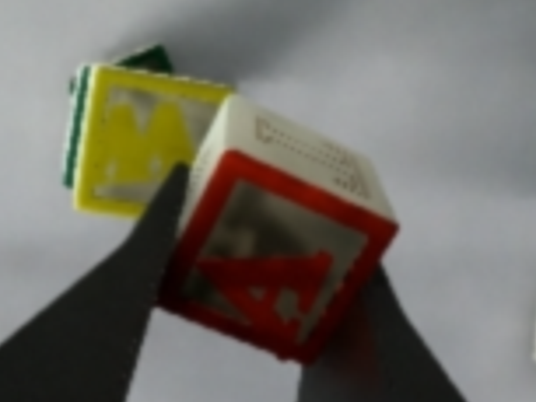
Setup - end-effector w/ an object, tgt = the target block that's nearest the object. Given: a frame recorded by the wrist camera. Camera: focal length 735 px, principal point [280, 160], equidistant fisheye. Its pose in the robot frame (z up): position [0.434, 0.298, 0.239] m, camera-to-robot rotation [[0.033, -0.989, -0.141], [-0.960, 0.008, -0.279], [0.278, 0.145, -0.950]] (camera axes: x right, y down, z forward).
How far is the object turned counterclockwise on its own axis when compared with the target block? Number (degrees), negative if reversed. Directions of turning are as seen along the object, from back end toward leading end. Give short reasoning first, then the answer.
Across its leading end, its midline runs from [195, 159] to [335, 221]
Matched to the target block, that would run from [189, 176] to [342, 204]
So it's rolled about 14° clockwise
Answer: -14
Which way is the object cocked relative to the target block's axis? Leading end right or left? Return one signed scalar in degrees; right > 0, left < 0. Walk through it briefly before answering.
Leading end at [266, 191]
30 mm back along its center line: [273, 267]
If it were straight, that would be at [317, 226]
The difference has a component of 41.0 px left
At about 6.23 px/mm, that's 41.0 / 6.23 = 6.6 mm
Its back end leans asin(6.6 / 30) = 13° that way, so its leading end points right
Answer: 13
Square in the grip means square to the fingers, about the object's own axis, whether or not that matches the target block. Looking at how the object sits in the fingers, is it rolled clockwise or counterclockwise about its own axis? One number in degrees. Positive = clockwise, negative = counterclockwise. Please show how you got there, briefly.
Across its leading end, its midline runs from [195, 159] to [335, 221]
Square in the fingers, that would run from [190, 169] to [340, 211]
So it's rolled about 9° clockwise
Answer: 9
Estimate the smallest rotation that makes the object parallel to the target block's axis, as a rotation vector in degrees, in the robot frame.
[12, 13, 0]
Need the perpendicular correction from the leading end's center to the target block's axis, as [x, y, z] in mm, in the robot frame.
[6.4, 19.6, 0.0]
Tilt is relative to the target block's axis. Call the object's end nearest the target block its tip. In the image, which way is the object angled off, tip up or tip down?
Tip up
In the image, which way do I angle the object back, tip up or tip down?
Tip down
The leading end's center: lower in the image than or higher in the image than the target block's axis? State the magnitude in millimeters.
7.0 mm lower
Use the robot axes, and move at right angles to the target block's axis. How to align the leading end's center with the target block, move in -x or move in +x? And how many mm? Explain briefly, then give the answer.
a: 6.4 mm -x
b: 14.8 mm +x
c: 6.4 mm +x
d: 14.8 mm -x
Move right ≈ -19.4 mm, along [0.03, -1.00, 0.00]
Move down in the image ≈ -7.0 mm, along [-1.00, -0.03, 0.00]
x: -19.4 × 0.03 + -7.0 × -1.0 = 6.4 mm
Answer: c
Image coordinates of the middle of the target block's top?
[156, 149]
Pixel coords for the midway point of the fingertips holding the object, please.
[265, 214]
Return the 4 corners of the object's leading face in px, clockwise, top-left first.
[229, 89], [372, 156], [299, 281], [163, 224]
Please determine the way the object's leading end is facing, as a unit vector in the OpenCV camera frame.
[-0.05, -0.36, 0.93]
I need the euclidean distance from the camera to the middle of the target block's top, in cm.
14.9 cm
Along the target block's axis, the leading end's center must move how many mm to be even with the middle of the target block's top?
Unclear when looking along the axis: roughly 7 to 23 mm. A side view would settle it.
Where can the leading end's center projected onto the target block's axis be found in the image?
[165, 159]
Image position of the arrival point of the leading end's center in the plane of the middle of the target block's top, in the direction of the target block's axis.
[249, 179]
